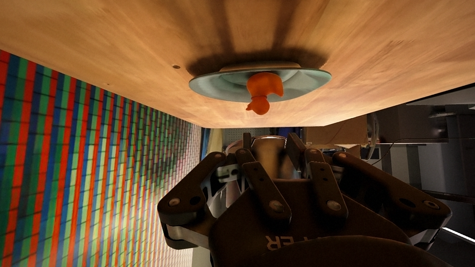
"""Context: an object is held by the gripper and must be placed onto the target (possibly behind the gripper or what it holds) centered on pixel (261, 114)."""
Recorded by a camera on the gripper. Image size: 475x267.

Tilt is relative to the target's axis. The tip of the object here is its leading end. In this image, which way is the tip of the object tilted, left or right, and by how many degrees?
Left, 2.4 degrees
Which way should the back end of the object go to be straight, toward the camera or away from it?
Away from the camera, by 22.3°.
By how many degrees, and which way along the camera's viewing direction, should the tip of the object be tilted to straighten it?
22.3° toward the camera
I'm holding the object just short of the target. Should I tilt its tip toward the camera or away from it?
Toward the camera.
